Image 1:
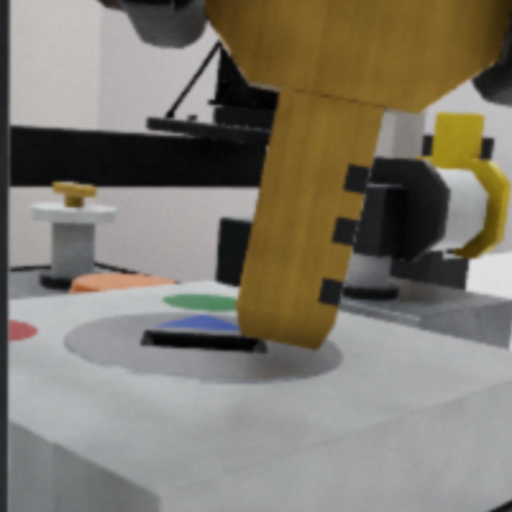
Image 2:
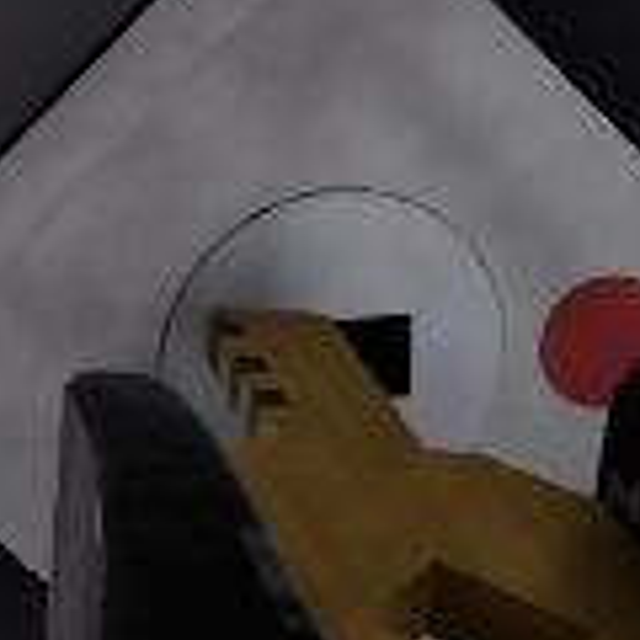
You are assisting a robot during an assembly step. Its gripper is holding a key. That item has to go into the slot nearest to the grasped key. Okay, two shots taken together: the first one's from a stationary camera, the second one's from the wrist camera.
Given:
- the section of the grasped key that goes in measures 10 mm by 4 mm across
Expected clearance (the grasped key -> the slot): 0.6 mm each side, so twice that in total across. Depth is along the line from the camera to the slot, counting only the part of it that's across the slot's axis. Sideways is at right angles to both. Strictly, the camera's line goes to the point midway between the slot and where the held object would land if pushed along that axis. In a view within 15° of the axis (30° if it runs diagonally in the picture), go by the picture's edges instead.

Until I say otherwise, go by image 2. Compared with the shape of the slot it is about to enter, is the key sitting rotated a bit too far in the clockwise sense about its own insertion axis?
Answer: Yes
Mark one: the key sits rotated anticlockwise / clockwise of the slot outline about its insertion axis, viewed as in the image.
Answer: clockwise
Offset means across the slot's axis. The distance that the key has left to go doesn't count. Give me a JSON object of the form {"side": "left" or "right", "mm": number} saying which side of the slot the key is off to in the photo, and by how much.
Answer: {"side": "left", "mm": 2}
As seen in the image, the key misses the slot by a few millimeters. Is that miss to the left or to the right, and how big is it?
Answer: To the left, 2 mm
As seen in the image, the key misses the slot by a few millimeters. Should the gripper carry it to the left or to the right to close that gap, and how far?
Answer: To the right, 2 mm
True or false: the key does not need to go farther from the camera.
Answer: False
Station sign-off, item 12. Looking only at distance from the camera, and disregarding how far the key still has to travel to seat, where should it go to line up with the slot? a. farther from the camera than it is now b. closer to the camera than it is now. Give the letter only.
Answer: a
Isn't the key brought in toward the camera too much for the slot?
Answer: Yes
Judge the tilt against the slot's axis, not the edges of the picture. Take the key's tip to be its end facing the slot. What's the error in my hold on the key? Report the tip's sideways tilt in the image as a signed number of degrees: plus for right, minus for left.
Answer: 6.2°
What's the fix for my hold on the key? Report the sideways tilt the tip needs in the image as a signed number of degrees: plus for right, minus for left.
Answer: -6.2°
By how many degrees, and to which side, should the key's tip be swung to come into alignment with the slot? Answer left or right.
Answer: 6.2 degrees, left
